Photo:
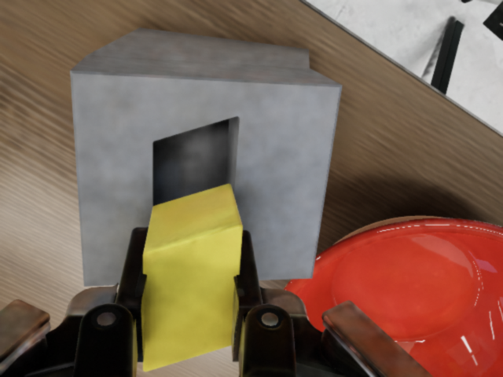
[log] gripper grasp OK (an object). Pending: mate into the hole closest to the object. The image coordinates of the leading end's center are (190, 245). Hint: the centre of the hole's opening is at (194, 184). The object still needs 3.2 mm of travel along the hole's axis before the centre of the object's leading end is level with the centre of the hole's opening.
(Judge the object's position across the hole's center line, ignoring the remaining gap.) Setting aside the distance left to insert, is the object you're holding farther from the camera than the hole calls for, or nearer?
Farther
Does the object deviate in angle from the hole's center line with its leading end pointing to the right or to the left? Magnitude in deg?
4° right
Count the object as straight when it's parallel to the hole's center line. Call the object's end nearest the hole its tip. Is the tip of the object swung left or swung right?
It's swung right.
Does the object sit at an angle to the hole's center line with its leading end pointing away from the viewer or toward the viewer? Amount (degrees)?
5° away
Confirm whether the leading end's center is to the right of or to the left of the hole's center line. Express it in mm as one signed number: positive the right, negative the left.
-4.7
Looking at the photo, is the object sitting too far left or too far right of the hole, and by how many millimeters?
Too far left, 4.7 mm
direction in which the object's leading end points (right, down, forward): [-0.11, -0.32, 0.94]
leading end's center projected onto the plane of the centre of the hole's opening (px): (189, 241)
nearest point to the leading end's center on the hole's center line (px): (195, 188)
